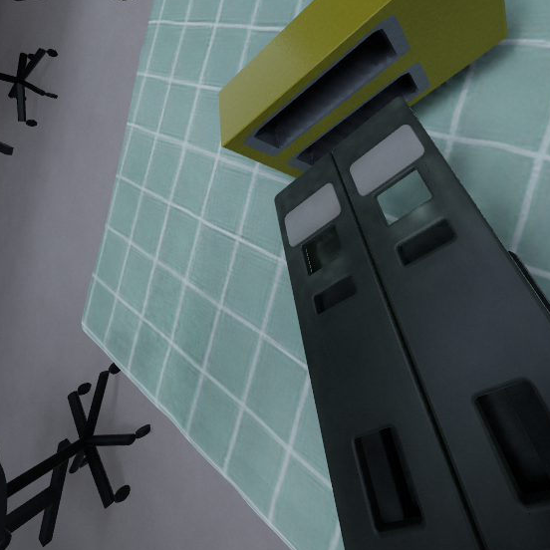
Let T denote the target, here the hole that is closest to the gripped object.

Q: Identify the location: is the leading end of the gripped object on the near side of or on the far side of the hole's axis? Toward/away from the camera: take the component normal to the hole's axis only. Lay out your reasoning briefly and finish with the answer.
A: Leading end at (338, 155), hole at (323, 96)
Gap along the axis ≈ 22.9 mm
Pushed straight in, it lands at (323, 112)
Its miss has a component of 14.9 px to the far side
Scale that way ≈ 2.01 px/mm
Offset = 14.9 / 2.01 = 7.4 mm
Final answer: far side

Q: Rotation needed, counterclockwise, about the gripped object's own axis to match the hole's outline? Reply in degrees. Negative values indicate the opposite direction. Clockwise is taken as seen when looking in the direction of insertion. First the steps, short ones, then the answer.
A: Across its leading end, its midline runs from (283, 199) to (406, 101)
Matched to the hole, that would run from (280, 198) to (407, 103)
So it's rolled about 3° counterclockwise
Final answer: -3

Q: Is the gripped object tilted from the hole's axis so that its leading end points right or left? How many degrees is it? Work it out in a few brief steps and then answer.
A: Leading end at (338, 155)
50 mm back along its center line: (396, 298)
If it were straight, that would be at (391, 300)
The difference has a component of 4.6 px right
At about 3.91 px/mm, that's 4.6 / 3.91 = 1.2 mm
Its rear end leans asin(1.2 / 50) = 1° that way, so its leading end points left
Final answer: left, 1°
